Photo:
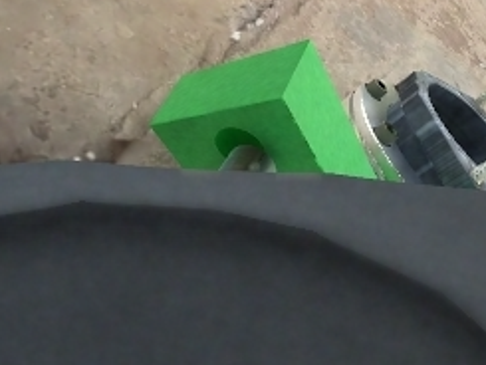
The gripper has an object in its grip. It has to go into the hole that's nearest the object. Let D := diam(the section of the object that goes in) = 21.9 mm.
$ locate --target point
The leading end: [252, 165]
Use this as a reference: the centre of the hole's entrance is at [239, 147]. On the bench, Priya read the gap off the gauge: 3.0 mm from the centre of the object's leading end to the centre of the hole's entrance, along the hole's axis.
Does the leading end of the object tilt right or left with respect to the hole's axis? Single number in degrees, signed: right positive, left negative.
4
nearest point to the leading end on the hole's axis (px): [236, 153]
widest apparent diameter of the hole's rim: 54 px
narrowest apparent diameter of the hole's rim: 34 px
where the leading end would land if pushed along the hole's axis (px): [255, 160]
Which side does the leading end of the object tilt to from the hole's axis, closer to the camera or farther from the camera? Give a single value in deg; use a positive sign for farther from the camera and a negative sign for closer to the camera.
8
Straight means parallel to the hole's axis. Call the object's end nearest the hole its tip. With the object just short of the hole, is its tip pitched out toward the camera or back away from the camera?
Back away from the camera
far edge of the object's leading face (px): [244, 180]
